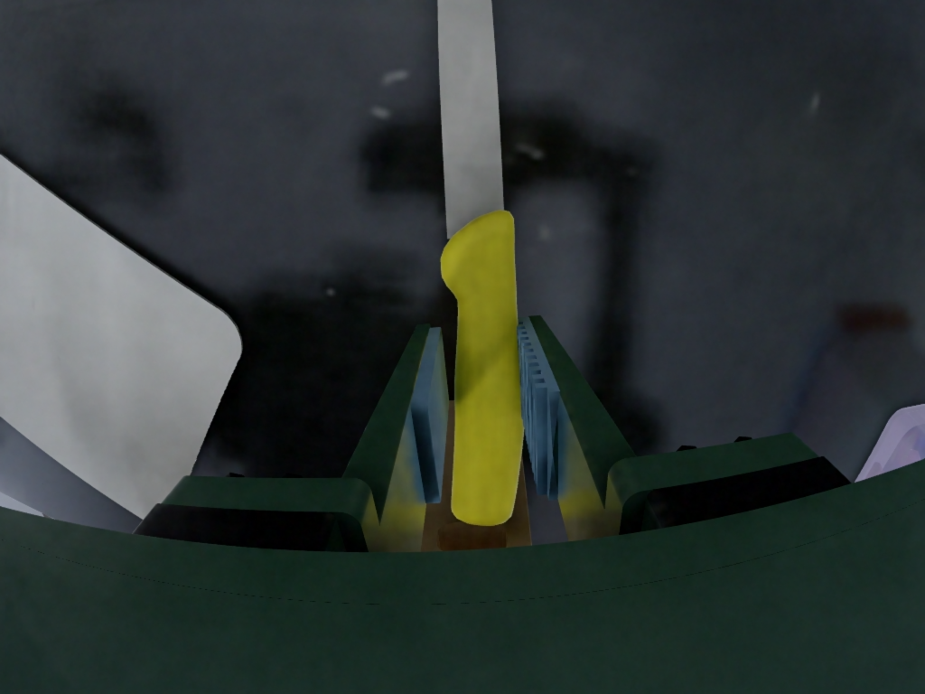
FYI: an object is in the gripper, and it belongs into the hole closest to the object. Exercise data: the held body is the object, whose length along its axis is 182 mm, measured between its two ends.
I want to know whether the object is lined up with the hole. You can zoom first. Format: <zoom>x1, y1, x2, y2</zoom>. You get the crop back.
<zoom>270, 300, 580, 610</zoom>
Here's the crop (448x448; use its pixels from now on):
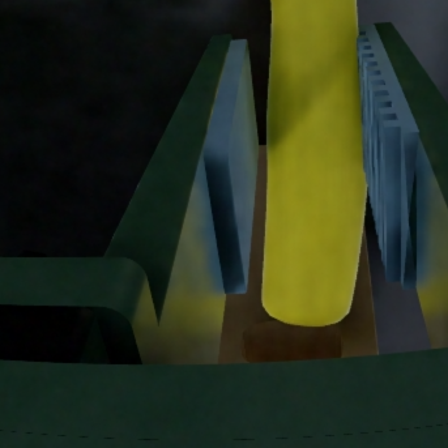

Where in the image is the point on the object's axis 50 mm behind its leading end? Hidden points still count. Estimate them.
[311, 113]

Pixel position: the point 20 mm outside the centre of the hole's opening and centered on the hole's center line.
[288, 290]

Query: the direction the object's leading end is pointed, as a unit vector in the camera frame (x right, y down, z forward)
[0.01, 0.94, 0.34]

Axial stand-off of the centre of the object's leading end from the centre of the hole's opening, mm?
9 mm

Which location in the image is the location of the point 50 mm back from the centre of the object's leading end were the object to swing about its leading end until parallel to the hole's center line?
[305, 143]

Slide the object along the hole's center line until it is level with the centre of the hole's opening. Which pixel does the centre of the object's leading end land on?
[310, 342]

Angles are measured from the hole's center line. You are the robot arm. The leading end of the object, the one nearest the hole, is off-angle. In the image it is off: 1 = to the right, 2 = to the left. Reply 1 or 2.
2

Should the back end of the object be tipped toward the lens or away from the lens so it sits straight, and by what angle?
Toward the lens, 12°

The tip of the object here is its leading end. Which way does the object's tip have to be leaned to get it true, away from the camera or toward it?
Away

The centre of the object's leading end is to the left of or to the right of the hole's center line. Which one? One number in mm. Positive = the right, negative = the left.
4

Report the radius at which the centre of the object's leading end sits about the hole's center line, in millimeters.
4 mm
